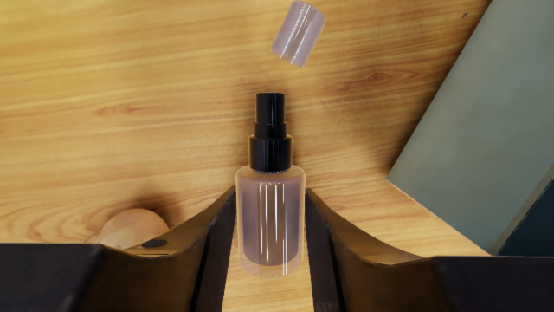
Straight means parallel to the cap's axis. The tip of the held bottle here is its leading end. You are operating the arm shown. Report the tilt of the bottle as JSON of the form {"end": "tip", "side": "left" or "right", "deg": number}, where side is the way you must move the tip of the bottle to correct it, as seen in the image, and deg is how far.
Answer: {"end": "tip", "side": "right", "deg": 26}

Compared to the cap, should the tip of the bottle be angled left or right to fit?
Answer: Right.

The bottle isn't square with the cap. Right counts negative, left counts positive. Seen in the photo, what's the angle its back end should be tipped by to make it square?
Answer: 26°
